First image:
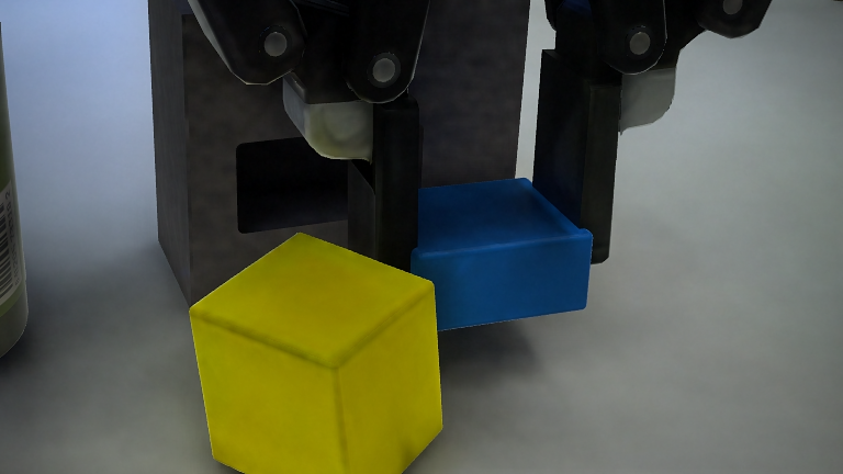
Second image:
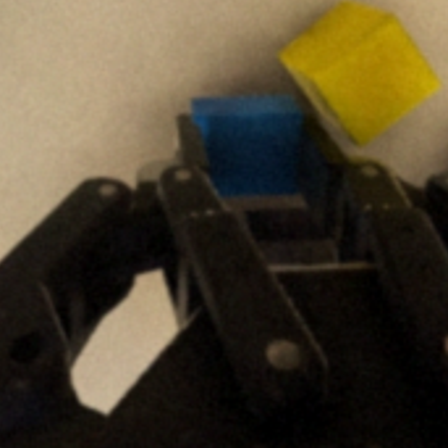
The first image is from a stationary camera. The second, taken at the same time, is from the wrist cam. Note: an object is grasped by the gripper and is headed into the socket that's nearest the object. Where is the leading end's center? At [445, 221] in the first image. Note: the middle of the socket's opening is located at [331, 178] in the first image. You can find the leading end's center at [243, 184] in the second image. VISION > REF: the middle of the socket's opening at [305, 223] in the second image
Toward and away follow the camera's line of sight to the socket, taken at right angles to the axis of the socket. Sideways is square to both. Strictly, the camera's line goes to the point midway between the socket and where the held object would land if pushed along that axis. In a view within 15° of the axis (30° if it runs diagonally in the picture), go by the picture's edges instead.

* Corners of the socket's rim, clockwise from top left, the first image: [236, 144], [424, 122], [419, 209], [237, 234]
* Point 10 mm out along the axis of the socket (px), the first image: [347, 200]
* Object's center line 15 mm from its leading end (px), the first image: [475, 252]
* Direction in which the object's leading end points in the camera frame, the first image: [-0.37, -0.40, 0.84]
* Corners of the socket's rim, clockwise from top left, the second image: [243, 210], [350, 205], [373, 237], [254, 242]
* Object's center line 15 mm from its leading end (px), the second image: [243, 144]
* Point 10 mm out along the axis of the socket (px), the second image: [306, 196]
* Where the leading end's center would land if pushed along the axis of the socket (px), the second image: [242, 215]
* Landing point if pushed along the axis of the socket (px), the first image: [424, 195]
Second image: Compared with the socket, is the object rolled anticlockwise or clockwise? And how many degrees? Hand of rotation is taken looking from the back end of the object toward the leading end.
1° clockwise
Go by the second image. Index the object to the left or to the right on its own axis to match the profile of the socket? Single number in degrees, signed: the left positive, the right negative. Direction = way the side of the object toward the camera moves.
-1
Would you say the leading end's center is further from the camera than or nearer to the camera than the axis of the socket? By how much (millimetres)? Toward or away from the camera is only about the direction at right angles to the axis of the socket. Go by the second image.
2 mm further
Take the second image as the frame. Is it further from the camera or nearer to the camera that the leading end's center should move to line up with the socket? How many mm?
2 mm nearer
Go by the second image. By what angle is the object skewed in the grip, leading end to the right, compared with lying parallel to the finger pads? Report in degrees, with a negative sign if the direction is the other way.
2
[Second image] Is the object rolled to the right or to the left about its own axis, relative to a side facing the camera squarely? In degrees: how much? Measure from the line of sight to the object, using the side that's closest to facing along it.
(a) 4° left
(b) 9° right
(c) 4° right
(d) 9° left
b
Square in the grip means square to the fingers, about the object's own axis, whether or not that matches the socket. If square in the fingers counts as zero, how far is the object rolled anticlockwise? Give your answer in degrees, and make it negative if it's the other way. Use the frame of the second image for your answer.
-2
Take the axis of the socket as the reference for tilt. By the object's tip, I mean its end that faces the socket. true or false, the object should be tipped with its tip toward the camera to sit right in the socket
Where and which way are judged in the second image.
true
